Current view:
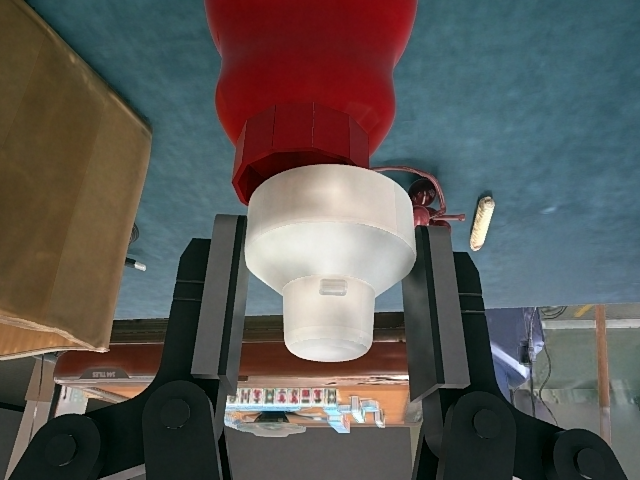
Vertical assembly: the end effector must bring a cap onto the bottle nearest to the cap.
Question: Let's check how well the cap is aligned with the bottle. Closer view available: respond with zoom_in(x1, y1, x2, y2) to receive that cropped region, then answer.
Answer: zoom_in(260, 90, 600, 430)
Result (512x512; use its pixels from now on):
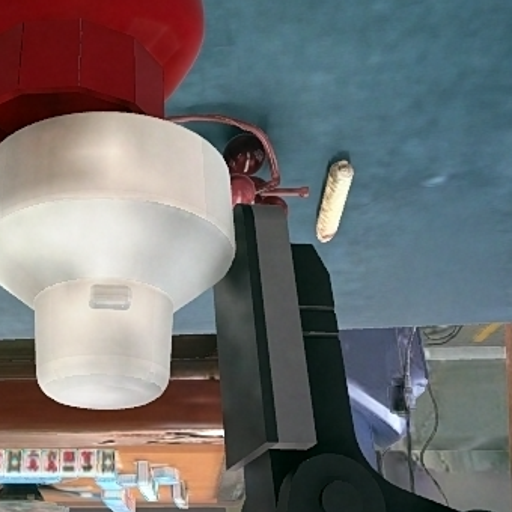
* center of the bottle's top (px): (62, 150)
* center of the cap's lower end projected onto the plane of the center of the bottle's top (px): (106, 158)
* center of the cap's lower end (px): (105, 184)
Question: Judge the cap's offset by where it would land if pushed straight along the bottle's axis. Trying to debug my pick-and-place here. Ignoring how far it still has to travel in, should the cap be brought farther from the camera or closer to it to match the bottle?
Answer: Closer
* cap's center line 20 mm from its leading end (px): (104, 293)
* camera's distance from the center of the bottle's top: 12.2 cm
